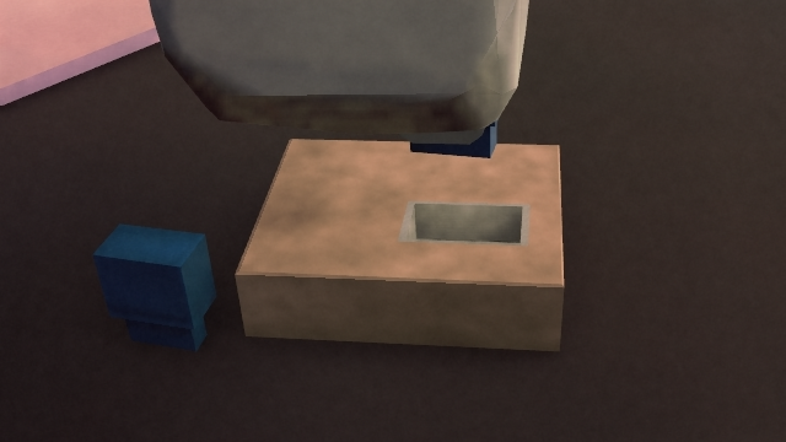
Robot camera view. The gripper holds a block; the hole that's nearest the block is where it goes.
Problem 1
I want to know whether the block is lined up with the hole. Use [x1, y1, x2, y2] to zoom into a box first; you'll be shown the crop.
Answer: [350, 80, 590, 320]
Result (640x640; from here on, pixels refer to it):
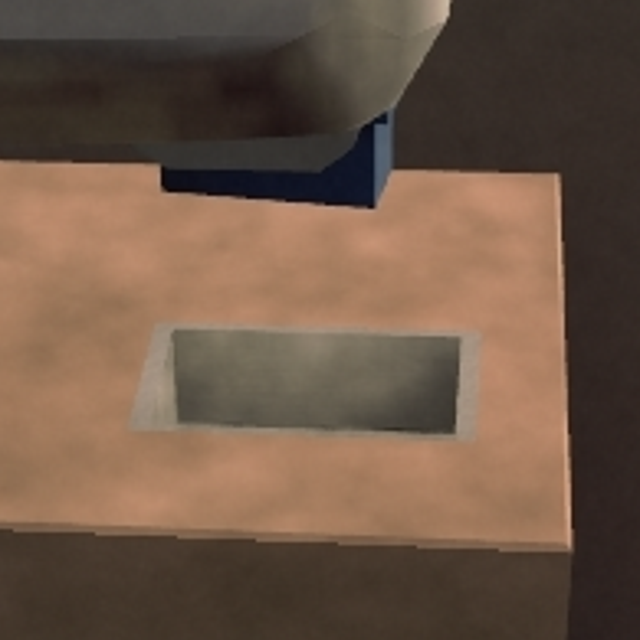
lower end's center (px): (276, 180)
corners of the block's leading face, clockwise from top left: (180, 152), (392, 170), (377, 210), (161, 191)
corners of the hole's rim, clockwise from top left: (167, 328), (461, 337), (458, 434), (149, 423)
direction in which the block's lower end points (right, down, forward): [0.07, 0.82, 0.57]
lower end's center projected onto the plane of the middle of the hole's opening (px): (279, 390)
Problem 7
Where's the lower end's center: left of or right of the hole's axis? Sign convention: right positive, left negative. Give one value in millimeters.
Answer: -2.5
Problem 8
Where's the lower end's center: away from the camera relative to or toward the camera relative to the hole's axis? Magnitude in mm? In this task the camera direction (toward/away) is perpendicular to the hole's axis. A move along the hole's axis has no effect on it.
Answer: toward, 1.7 mm
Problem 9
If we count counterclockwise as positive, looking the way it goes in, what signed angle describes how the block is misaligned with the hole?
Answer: -9°
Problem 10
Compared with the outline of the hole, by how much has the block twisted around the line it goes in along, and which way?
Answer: Clockwise, 9°.
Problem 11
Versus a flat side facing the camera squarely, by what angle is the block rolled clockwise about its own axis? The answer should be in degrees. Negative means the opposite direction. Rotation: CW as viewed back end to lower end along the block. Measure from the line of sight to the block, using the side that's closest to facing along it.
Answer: 14
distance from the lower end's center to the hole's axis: 3.0 mm
